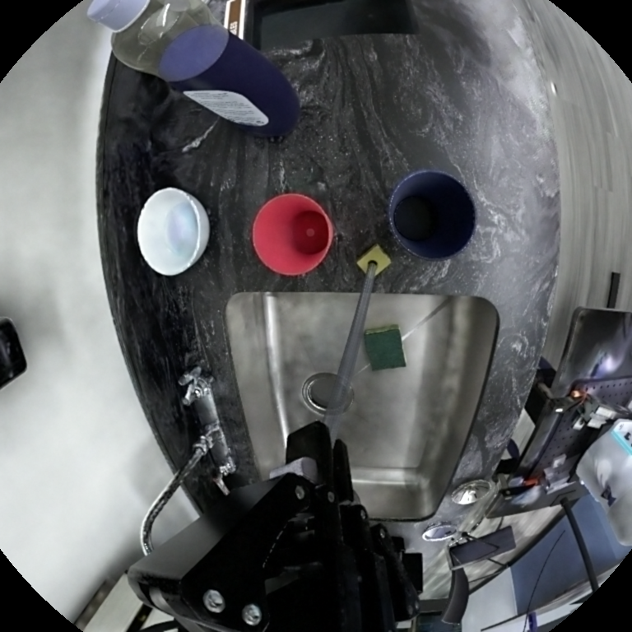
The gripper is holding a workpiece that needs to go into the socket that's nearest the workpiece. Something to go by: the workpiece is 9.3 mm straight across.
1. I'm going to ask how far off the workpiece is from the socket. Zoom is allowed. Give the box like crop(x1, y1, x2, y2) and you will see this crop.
crop(330, 230, 430, 330)
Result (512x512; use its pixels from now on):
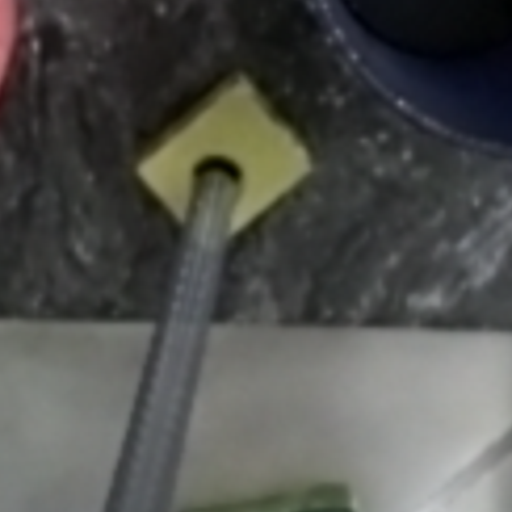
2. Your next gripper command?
Swing the workpiece's tail end 4° right and 17° up in the image, pivoting on its leading end. Shift the workpiece 1 mm up in the image. Then slide it straight in.
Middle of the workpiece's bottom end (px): (214, 191)
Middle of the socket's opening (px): (216, 183)
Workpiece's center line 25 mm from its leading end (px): (202, 245)
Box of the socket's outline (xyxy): [188, 155, 245, 211]
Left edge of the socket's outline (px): (187, 181)
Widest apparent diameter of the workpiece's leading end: 44 px
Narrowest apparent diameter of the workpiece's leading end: 39 px
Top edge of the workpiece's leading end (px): (214, 171)
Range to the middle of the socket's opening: 29.6 cm
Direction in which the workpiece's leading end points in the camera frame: [0.27, -0.58, 0.77]
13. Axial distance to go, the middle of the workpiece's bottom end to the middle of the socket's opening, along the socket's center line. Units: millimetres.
Hard to tell when looking along the axis: about 0 to 11 mm. A side view would help.
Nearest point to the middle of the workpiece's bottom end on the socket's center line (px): (216, 184)
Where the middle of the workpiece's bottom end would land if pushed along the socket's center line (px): (214, 190)
